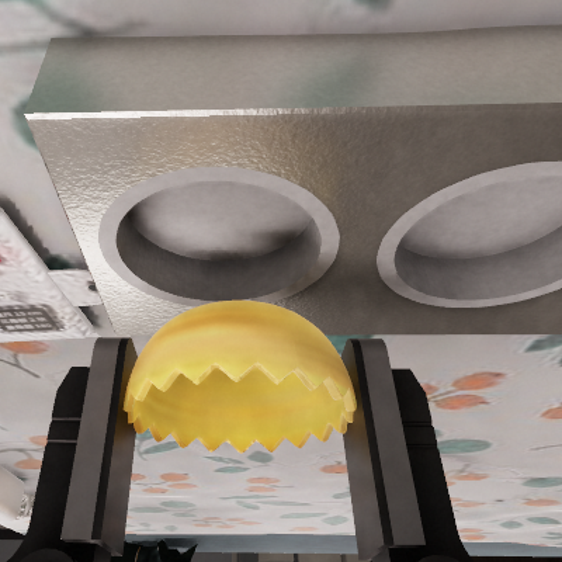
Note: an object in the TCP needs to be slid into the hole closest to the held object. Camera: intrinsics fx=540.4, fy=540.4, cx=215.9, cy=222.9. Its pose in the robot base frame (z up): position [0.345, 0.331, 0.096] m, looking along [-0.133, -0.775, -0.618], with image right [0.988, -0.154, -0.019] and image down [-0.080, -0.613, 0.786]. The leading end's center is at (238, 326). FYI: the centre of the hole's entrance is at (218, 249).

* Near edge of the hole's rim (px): (217, 180)
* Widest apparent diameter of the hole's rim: 205 px
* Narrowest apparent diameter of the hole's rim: 120 px
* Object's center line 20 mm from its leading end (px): (239, 415)
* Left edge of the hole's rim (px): (116, 249)
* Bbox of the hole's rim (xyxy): [116, 181, 321, 301]
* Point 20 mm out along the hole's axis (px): (216, 328)
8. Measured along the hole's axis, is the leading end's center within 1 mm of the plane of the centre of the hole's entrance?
No
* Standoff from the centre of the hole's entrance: 14.9 mm
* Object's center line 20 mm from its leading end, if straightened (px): (238, 414)
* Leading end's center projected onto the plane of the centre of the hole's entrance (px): (238, 270)
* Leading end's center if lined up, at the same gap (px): (217, 306)
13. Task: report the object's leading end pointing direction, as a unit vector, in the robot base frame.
[0.00, 0.01, -1.00]
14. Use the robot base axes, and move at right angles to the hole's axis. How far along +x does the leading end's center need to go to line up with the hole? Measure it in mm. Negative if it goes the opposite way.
-3.4
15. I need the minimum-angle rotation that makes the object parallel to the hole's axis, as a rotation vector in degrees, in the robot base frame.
[-1, 0, 0]
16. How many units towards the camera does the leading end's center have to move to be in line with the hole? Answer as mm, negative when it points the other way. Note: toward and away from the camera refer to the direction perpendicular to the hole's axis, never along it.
8.7
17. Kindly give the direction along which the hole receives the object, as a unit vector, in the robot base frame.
[0.00, 0.00, -1.00]
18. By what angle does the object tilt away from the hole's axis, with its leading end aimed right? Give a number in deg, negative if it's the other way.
0
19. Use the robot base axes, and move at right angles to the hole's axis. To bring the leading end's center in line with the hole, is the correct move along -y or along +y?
+y
